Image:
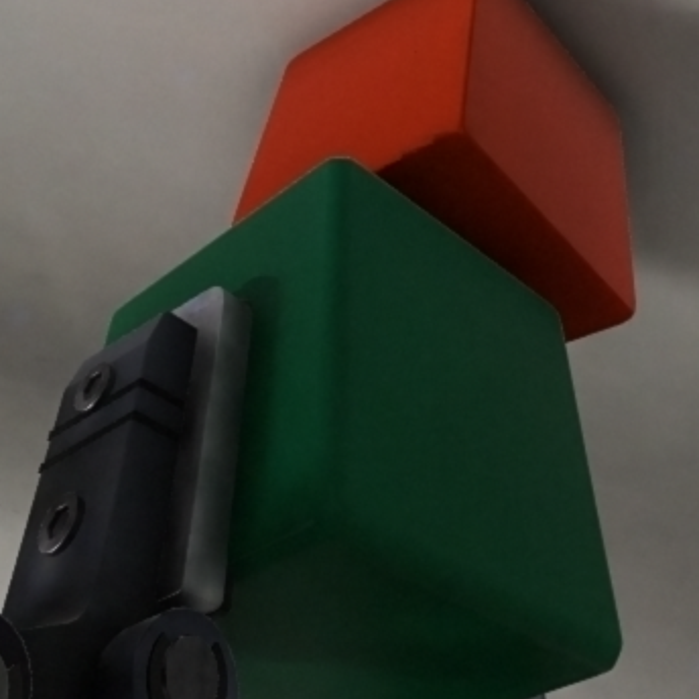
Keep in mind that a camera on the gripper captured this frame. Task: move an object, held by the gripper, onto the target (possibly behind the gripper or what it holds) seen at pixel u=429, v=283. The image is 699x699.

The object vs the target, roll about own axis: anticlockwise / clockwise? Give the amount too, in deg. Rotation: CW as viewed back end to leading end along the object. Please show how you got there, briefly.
Across its leading end, its midline runs from (216, 231) to (440, 373)
Matched to the target, that would run from (224, 225) to (432, 377)
So it's rolled about 4° anticlockwise
Final answer: 4° anticlockwise

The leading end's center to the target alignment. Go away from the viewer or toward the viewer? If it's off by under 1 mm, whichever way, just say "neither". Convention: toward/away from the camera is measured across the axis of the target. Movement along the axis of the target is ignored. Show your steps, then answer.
Leading end at (337, 307), target at (429, 283)
Gap along the axis ≈ 9.0 mm
Pushed straight on, it lands at (346, 262)
Its miss has a component of 6.3 px toward the viewer
Scale that way ≈ 3.96 px/mm
Offset = 6.3 / 3.96 = 1.6 mm
Final answer: away

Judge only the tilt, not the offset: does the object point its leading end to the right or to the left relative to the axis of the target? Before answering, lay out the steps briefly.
Leading end at (337, 307)
50 mm back along its center line: (328, 672)
If it were straight, that would be at (263, 667)
The difference has a component of 64.7 px to the right
At about 8.82 px/mm, that's 64.7 / 8.82 = 7.3 mm
Its back end leans asin(7.3 / 50) = 8° that way, so its leading end points to the left
Final answer: left

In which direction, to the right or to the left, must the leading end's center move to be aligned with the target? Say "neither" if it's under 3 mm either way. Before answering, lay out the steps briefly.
Leading end at (337, 307), target at (429, 283)
Gap along the axis ≈ 9.0 mm
Pushed straight on, it lands at (346, 262)
Its miss has a component of 85.0 px to the left
Scale that way ≈ 6.15 px/mm
Offset = 85.0 / 6.15 = 13.8 mm
Final answer: right
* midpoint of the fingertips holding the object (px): (325, 395)
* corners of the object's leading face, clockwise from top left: (108, 308), (341, 141), (562, 307), (333, 431)
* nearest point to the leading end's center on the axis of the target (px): (423, 329)
